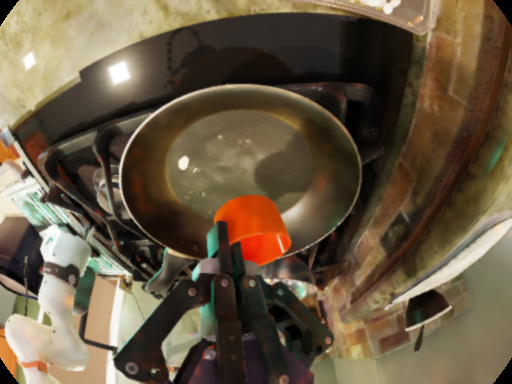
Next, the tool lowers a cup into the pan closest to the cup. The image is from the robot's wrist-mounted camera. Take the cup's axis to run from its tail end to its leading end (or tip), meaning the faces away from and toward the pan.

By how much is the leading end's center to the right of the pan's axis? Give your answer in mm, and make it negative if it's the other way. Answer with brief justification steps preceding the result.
Leading end at (245, 214), pan at (241, 210)
Gap along the axis ≈ 4.5 mm
Pushed straight in, it lands at (244, 209)
Its miss has a component of 3.8 px to the right
Scale that way ≈ 1.23 px/mm
Offset = 3.8 / 1.23 = 3.1 mm
Final answer: 3.1

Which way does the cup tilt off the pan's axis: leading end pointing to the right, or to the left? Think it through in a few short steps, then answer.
Leading end at (245, 214)
30 mm back along its center line: (253, 246)
If it were straight, that would be at (247, 247)
The difference has a component of 6.3 px to the right
At about 1.4 px/mm, that's 6.3 / 1.4 = 4.5 mm
Its tail end leans asin(4.5 / 30) = 9° that way, so its leading end points to the left
Final answer: left

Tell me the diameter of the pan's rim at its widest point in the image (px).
237 px

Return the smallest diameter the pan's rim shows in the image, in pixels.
173 px

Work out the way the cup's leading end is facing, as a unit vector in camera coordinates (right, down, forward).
[-0.24, -0.72, 0.65]

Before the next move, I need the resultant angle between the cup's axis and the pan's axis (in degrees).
9°
